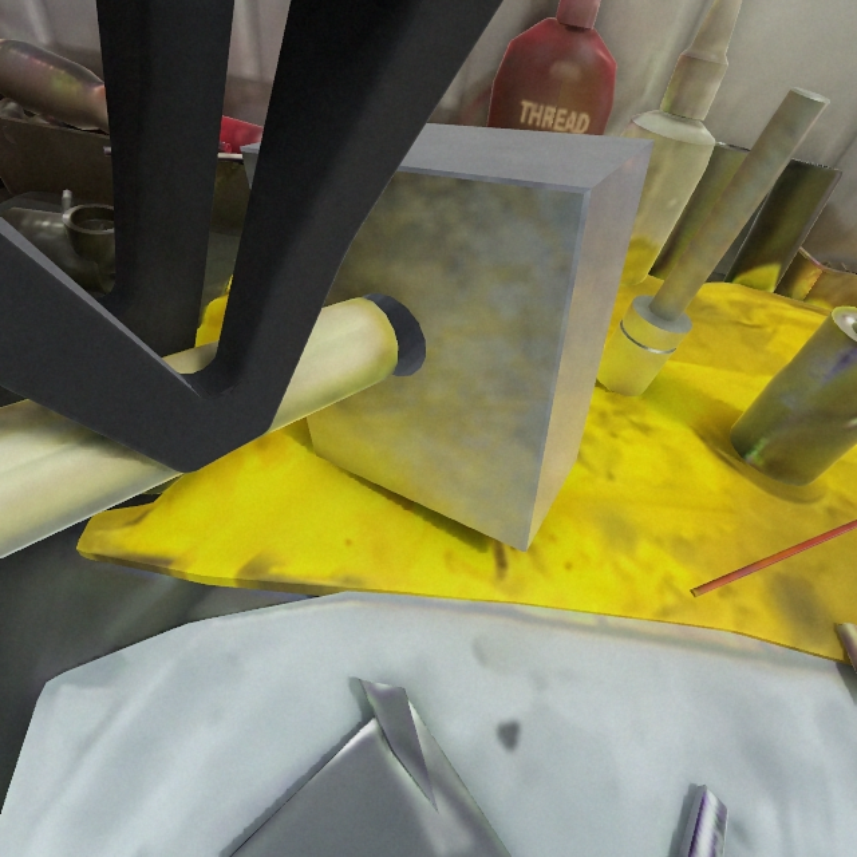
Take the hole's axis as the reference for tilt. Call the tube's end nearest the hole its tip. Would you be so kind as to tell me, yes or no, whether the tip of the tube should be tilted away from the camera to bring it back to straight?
Yes
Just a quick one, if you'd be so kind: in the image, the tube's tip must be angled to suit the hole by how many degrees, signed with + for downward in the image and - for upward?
-11.9°
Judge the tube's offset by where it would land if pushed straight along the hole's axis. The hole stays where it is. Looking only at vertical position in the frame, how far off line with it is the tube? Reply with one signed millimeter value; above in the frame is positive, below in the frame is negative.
+1.7 mm
